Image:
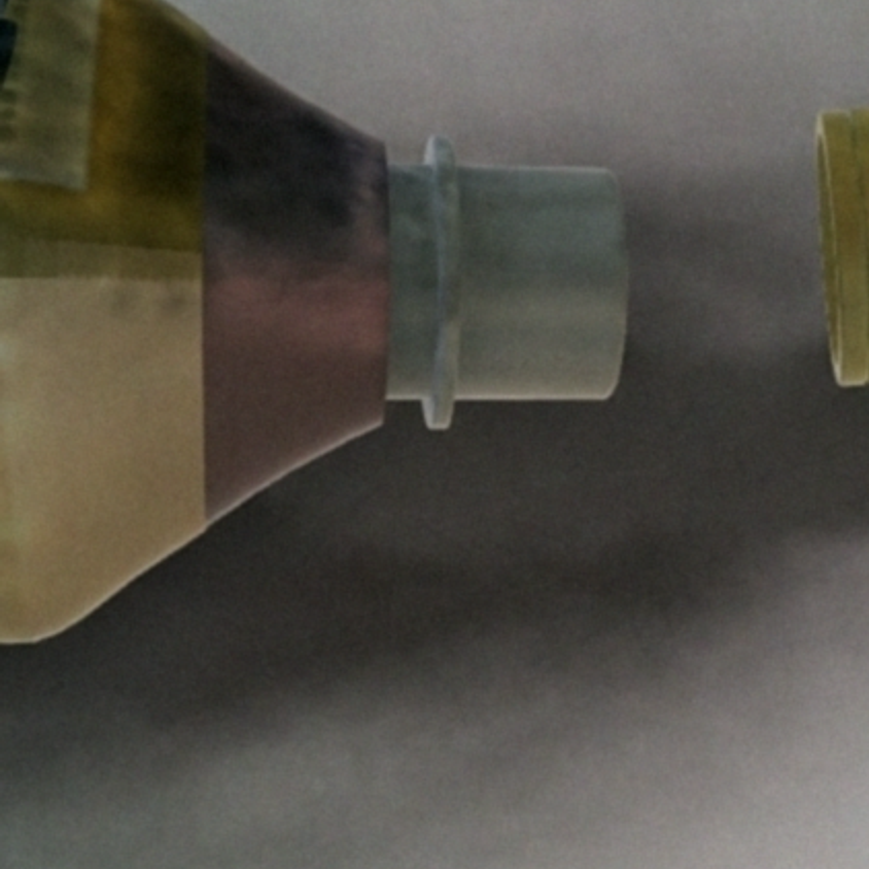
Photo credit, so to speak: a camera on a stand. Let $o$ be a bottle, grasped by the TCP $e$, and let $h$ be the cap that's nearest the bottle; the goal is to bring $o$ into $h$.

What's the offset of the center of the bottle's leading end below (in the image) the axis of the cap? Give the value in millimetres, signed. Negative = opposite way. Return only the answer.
2.1
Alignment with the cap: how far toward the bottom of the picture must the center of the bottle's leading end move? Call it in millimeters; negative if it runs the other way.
-2.1
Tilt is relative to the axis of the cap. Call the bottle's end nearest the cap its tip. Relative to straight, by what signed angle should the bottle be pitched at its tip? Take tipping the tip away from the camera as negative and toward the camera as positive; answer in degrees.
+12°
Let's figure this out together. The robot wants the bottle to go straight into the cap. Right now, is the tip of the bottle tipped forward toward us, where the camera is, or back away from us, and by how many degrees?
Back away from us, 12 degrees.
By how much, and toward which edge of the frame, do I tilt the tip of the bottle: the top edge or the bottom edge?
5° toward the top edge
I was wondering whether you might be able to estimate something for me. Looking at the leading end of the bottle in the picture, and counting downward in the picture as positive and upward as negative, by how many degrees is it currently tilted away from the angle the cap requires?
+5°
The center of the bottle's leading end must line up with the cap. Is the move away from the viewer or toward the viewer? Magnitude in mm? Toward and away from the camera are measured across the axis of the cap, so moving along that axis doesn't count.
Unclear from this view: somewhere between 7.0 mm toward and 11.0 mm away. I'd look again from closer, or from another side.
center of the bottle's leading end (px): x=609, y=284
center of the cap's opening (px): x=828, y=249
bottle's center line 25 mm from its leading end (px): x=380, y=281
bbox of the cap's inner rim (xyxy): [817, 131, 839, 364]
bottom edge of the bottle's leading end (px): x=608, y=399
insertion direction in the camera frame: [1.00, -0.08, 0.03]
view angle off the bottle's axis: 81°
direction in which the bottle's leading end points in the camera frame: [0.97, 0.00, 0.24]
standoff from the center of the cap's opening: 24.4 mm
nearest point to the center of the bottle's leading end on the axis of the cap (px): x=607, y=265
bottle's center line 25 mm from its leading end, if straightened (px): x=383, y=301
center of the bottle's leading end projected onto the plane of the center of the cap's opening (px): x=828, y=267
